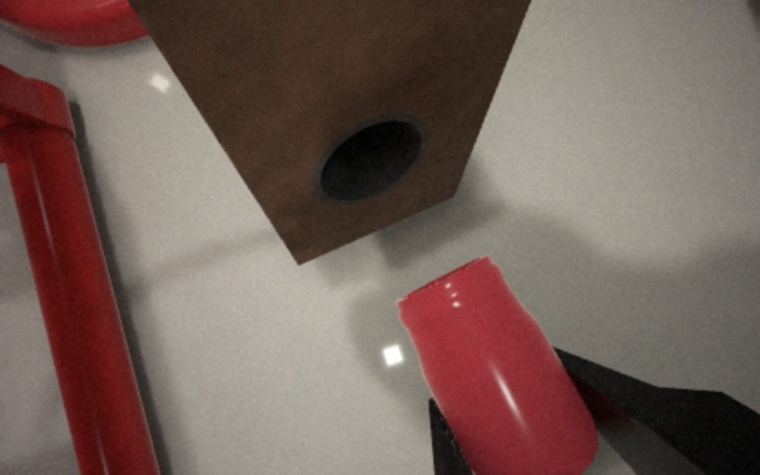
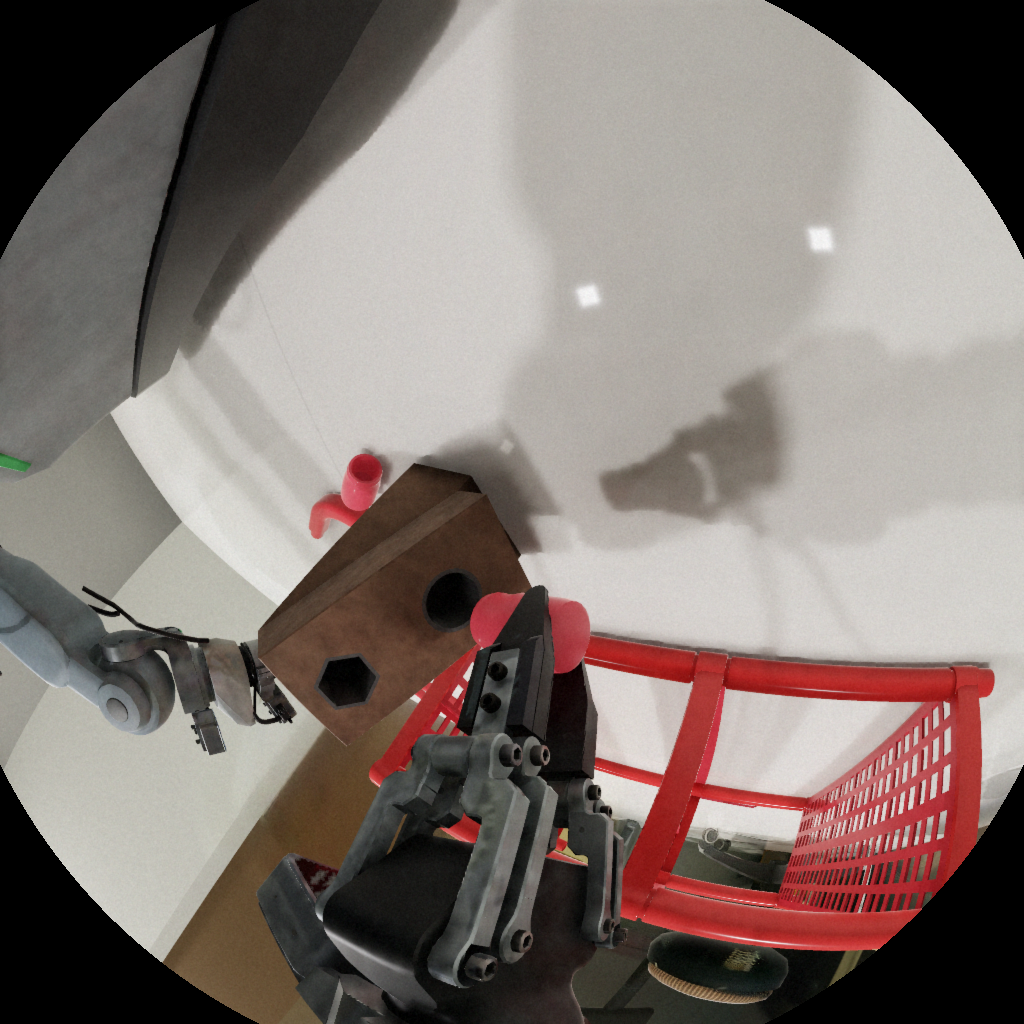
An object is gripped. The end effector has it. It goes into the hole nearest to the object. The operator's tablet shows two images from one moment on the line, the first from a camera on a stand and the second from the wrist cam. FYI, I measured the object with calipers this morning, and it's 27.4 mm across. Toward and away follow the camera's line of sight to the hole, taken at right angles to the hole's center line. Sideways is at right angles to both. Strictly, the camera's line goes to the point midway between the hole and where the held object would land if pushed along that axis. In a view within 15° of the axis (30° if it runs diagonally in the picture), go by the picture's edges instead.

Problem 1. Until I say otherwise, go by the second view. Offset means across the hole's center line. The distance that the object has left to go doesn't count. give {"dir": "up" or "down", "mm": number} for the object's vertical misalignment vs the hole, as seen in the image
{"dir": "up", "mm": 1.9}
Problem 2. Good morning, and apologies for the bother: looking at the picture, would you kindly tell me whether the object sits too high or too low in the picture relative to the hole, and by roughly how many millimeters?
Too high, by 1.9 mm
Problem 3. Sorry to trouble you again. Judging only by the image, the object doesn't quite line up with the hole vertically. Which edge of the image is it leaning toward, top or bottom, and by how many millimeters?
Top, 1.9 mm
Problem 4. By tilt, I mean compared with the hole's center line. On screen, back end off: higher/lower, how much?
Higher, 12.8°
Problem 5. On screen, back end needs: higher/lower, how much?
Lower, 12.8°
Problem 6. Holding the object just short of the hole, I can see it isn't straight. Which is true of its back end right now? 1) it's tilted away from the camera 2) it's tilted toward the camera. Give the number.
1
